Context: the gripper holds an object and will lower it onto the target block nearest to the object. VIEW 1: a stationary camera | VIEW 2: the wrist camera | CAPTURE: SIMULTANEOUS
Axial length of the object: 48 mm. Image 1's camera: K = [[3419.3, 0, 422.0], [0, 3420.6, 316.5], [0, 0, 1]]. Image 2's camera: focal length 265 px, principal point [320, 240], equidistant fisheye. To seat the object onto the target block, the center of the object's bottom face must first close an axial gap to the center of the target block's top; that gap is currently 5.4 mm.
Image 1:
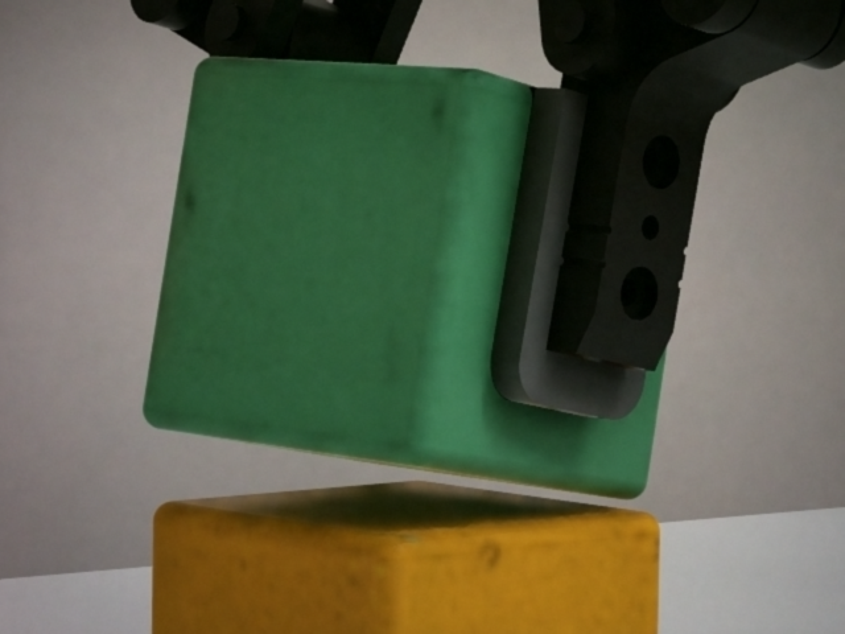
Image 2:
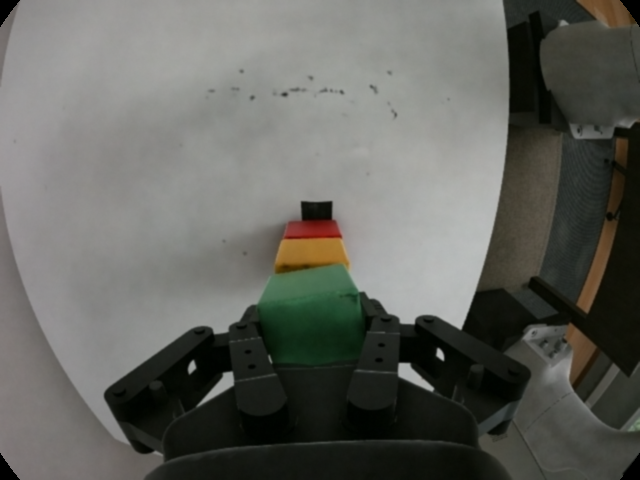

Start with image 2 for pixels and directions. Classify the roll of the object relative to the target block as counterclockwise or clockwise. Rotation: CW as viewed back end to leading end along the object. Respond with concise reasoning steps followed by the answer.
Across its leading end, its midline runs from [277, 309] to [349, 297]
Matched to the target block, that would run from [276, 304] to [349, 301]
So it's rolled about 8° counterclockwise
Answer: Counterclockwise
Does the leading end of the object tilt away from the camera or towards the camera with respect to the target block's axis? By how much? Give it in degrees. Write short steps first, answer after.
If it were straight, the object would be seen about 34° from end-on
It's seen about 24° from end-on
Its back end leans 34 - 24 = 10° towards the camera, so its leading end points away from the camera
Answer: 10° away
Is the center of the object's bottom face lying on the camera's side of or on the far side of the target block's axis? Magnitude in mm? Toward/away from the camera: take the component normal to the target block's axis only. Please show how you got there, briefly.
Image 2: leading end at [313, 303], target block at [313, 296]
Image 1: leading end at [393, 464], target block at [406, 506]
Let g be the gap along the axis, d the offset away from image 2's camera, and s the offset to the right in image 2
s ≈ -0.1 mm
In image 2 it looks 4.7 mm out along the axis: 0.53 g + 0.85 d = 4.7
In image 1 it looks 5.2 mm out along the axis: 0.99 g - 0.08 d - 0.09 s = 5.2
Solving: g = 5.4 mm, d = 2.2 mm
Answer: 2.2 mm to the far side
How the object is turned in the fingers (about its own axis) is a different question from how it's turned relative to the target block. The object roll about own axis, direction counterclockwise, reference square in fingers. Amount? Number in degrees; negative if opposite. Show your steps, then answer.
Across its leading end, its midline runs from [277, 309] to [349, 297]
Square in the fingers, that would run from [276, 305] to [349, 301]
So it's rolled about 7° counterclockwise
Answer: 7
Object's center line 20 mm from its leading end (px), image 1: [417, 309]
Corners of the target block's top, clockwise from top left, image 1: [148, 500], [419, 477], [665, 511], [390, 538]
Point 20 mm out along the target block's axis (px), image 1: [408, 349]
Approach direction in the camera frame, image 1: [-0.02, 1.00, 0.06]
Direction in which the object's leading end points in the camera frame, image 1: [-0.15, 0.99, -0.05]
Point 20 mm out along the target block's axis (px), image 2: [313, 314]
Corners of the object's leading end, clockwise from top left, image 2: [269, 274], [344, 262], [354, 328], [285, 339]
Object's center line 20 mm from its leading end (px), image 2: [313, 317]
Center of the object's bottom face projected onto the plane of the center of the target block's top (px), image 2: [313, 299]
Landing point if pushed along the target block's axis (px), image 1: [393, 507]
